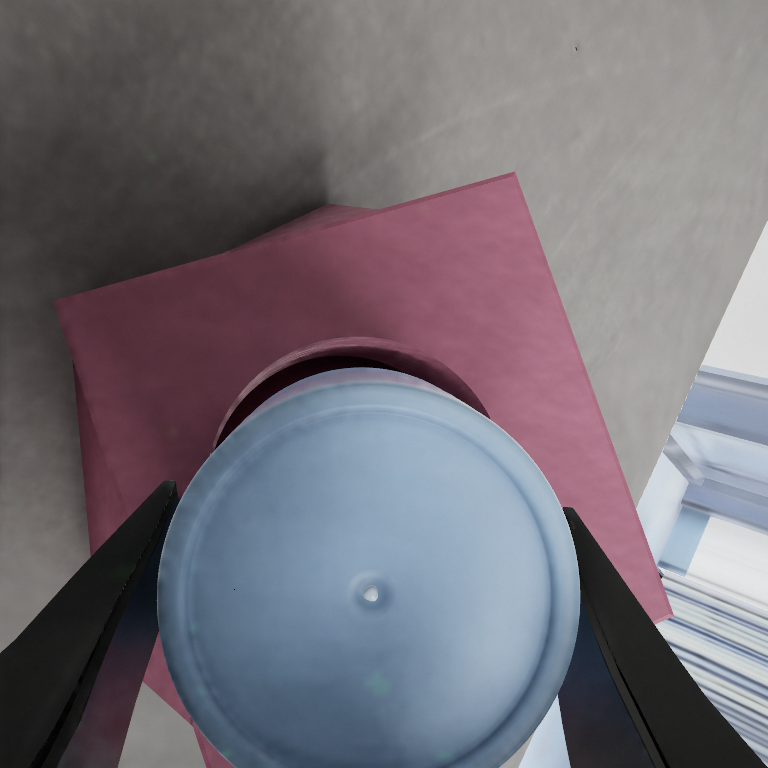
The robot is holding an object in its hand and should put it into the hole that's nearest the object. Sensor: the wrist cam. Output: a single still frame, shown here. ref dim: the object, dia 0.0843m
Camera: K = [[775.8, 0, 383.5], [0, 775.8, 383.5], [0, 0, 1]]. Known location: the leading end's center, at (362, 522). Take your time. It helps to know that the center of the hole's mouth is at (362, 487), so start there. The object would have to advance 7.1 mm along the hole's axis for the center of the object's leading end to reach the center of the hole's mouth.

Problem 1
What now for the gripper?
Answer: Swing the object's rear end 9° right, pivoting on its leading end. Move the object 1.2 mm right and 9.2 mm toward the top of the picture. Then guide it straight in.
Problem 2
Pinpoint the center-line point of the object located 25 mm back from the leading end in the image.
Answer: (363, 532)
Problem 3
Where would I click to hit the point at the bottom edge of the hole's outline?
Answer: (362, 645)
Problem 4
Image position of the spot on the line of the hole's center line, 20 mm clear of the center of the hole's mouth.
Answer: (375, 489)
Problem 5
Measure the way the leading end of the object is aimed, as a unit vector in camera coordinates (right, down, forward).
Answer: [-0.04, 0.09, 1.00]
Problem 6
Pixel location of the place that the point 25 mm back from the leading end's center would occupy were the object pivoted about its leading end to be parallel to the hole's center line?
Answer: (380, 529)
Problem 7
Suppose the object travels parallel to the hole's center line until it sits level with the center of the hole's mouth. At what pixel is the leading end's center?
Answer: (358, 521)
